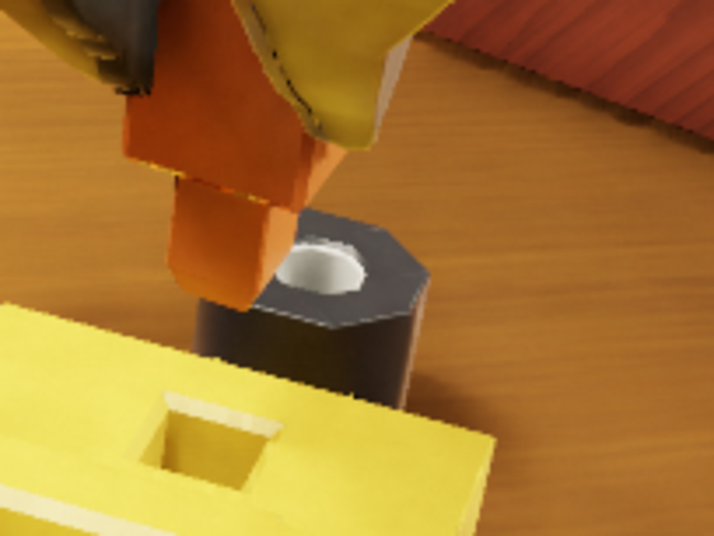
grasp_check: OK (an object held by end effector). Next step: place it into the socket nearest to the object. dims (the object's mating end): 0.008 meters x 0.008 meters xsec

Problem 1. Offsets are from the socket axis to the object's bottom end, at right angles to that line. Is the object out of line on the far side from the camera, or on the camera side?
On the far side from the camera, 5.6 mm.

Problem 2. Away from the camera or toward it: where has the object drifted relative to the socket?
Away from it

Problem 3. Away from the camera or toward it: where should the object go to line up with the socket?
Toward it

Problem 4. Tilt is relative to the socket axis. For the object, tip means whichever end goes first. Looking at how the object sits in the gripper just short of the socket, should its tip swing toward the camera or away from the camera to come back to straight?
Its tip should swing 3° toward the camera.

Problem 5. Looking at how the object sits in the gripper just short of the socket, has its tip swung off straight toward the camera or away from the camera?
Its tip has swung 3° away from the camera.

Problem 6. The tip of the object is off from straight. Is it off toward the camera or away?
away
